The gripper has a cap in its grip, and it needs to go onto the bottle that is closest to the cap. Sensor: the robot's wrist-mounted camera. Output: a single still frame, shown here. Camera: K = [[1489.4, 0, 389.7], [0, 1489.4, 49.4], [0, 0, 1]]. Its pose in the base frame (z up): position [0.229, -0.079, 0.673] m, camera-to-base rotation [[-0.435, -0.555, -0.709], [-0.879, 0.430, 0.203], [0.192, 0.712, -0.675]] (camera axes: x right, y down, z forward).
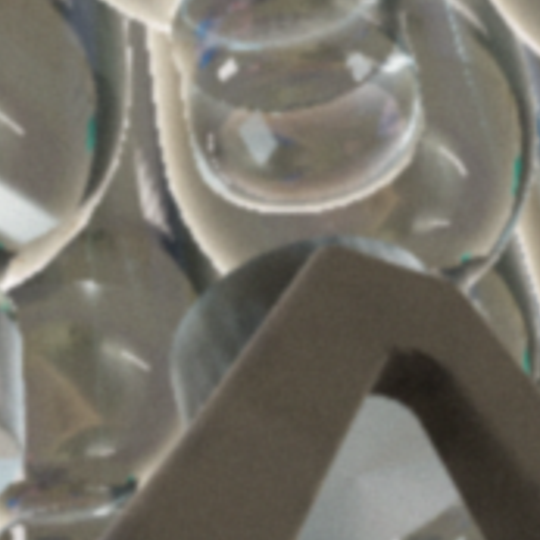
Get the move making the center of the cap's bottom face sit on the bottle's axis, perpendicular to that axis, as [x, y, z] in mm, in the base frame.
[6.9, -7.5, 0.0]

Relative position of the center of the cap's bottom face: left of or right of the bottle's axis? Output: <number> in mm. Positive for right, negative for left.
-4.3

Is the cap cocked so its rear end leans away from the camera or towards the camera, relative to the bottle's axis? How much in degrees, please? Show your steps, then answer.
Leading end at (306, 337)
10 mm back along its center line: (333, 414)
If it were straight, that would be at (322, 424)
The difference has a component of 6.2 px towards the camera
At about 5.24 px/mm, that's 6.2 / 5.24 = 1.2 mm
Its rear end leans asin(1.2 / 10) = 7° that way, so its leading end points away from the camera
Answer: 7° towards

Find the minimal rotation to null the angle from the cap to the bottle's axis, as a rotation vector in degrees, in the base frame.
[-9, -4, 0]

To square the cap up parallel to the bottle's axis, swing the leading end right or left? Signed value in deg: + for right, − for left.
7

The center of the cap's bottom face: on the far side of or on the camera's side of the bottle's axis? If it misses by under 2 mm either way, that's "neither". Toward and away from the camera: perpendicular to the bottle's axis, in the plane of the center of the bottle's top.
far side

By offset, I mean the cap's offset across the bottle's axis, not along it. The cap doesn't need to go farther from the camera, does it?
No, it doesn't.

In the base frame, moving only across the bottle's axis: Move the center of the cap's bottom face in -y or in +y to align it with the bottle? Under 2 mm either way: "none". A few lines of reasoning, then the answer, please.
Move right ≈ 4.3 mm, along [-0.37, -0.93, 0.00]
Move away from the camera ≈ -9.2 mm, along [-0.93, 0.37, 0.00]
y: 4.3 × -0.93 + -9.2 × 0.37 = -7.4 mm
Answer: -y
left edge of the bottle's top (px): (194, 164)
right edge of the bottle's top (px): (427, 117)
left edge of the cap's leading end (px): (171, 379)
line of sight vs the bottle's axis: 50°
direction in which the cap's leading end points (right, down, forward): [-0.30, -0.60, 0.74]
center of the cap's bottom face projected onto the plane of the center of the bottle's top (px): (281, 202)
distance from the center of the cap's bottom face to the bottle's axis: 10.2 mm
